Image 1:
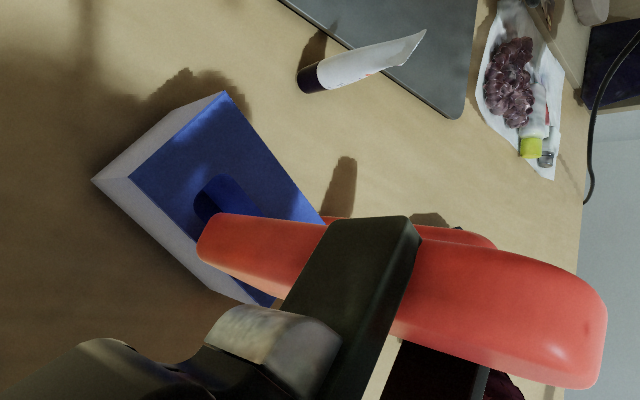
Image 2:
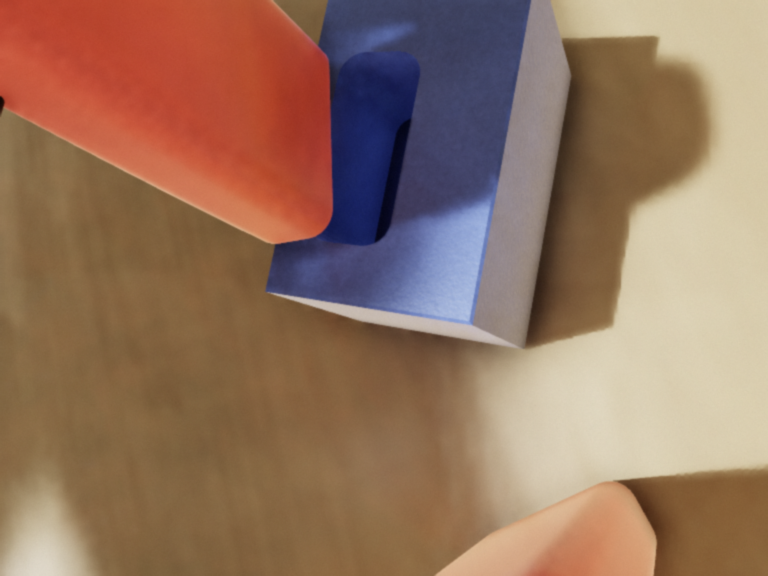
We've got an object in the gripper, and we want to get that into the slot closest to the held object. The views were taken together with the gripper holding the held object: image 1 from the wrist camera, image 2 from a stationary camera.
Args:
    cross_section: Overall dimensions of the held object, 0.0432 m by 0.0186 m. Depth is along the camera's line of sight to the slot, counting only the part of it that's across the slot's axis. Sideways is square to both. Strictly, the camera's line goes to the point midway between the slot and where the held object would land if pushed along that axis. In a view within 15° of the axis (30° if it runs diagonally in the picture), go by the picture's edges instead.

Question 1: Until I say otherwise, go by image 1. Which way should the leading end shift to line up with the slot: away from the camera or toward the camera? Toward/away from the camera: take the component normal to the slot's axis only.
away
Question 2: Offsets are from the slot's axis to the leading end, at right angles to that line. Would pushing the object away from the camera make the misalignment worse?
No
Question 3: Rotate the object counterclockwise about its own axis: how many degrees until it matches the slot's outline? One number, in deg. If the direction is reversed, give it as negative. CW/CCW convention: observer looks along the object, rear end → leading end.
-15
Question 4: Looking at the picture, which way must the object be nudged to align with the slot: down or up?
Up
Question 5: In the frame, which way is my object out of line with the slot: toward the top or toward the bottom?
bottom
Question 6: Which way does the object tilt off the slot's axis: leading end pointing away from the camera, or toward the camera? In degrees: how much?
1° away
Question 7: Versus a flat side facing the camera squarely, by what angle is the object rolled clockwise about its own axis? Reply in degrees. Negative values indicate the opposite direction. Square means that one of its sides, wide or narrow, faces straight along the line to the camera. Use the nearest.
13
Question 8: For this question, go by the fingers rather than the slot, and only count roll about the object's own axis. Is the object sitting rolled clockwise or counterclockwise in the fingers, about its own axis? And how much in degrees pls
14° counterclockwise
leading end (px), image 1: [249, 256]
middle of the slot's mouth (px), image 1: [242, 225]
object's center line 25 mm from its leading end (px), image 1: [289, 265]
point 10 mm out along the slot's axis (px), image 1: [255, 227]
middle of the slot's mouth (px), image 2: [363, 146]
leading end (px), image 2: [293, 145]
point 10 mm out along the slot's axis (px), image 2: [343, 128]
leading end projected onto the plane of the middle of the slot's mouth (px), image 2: [319, 163]
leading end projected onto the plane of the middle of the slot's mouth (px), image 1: [233, 252]
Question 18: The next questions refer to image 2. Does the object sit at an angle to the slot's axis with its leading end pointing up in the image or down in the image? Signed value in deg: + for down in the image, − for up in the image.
0
